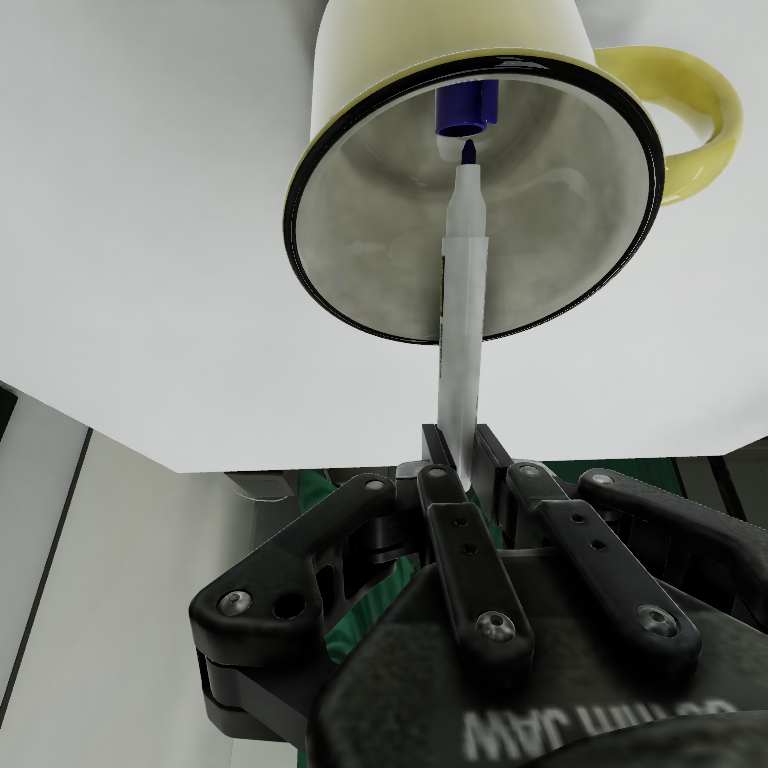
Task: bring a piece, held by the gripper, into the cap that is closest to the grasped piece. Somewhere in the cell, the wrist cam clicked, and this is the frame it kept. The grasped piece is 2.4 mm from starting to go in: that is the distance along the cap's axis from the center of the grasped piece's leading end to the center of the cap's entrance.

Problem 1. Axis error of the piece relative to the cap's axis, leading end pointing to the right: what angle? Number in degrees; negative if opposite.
1

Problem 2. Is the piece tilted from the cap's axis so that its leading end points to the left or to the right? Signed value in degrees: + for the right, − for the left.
1

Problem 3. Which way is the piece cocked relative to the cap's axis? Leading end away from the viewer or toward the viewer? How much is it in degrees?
1° toward

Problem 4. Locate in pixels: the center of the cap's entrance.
(460, 131)

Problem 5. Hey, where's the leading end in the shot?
(469, 138)

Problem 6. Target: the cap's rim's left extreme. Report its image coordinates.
(438, 132)

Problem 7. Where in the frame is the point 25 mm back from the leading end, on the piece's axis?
(465, 225)

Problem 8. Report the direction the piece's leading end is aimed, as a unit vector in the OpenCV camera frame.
[-0.01, -0.95, -0.32]

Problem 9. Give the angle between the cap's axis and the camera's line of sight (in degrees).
77

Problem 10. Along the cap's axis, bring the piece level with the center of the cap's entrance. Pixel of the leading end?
(469, 130)
